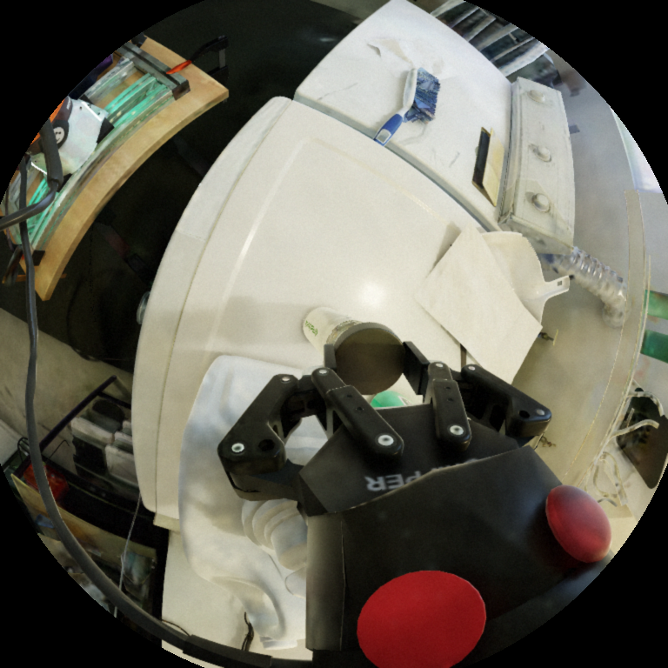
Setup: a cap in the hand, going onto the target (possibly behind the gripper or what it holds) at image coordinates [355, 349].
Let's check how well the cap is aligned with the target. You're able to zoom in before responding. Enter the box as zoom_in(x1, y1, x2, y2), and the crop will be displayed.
zoom_in(300, 290, 410, 400)
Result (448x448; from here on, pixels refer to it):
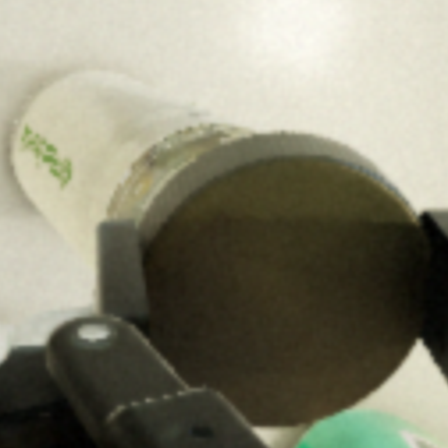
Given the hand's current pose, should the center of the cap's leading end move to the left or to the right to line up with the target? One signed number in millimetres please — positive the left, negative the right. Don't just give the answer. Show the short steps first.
Leading end at (273, 269), target at (224, 243)
Gap along the axis ≈ 25.8 mm
Pushed straight on, it lands at (217, 230)
Its miss has a component of 7.5 px to the left
Scale that way ≈ 4.69 px/mm
Offset = 7.5 / 4.69 = 1.6 mm
Answer: -1.6
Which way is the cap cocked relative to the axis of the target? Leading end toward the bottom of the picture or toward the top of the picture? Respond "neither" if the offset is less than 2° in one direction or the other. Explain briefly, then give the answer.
Leading end at (273, 269)
10 mm back along its center line: (285, 294)
If it were straight, that would be at (299, 287)
The difference has a component of 5.9 px toward the bottom of the picture
At about 5.64 px/mm, that's 5.9 / 5.64 = 1.0 mm
Its rear end leans asin(1.0 / 10) = 6° that way, so its leading end points toward the top of the picture
Answer: Up
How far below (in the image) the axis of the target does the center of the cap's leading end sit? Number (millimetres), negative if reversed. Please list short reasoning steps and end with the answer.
Leading end at (273, 269), target at (224, 243)
Gap along the axis ≈ 25.8 mm
Pushed straight on, it lands at (217, 230)
Its miss has a component of 14.0 px toward the top of the picture
Scale that way ≈ 4.8 px/mm
Offset = 14.0 / 4.8 = 2.9 mm
Answer: -2.9
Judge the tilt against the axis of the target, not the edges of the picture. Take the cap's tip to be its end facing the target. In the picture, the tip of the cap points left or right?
right
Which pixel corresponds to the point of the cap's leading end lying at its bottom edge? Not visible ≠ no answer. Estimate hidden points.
(264, 394)
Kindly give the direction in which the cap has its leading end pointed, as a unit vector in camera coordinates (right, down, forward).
[-0.08, -0.33, 0.94]
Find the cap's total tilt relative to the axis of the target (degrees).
15
